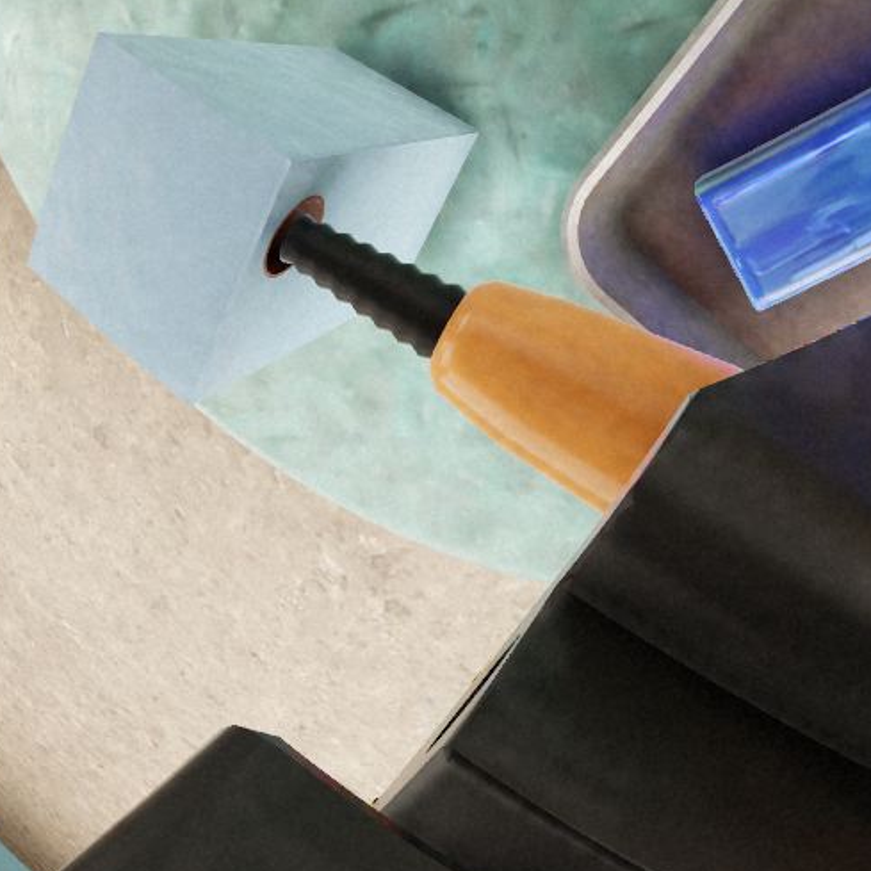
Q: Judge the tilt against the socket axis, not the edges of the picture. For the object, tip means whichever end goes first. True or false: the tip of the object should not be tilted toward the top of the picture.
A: False

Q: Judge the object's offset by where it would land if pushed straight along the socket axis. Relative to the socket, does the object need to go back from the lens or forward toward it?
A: Back from the lens, 3.4 mm.

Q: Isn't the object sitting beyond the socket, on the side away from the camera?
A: No

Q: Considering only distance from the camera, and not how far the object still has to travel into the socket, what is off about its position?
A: It is too close to the camera
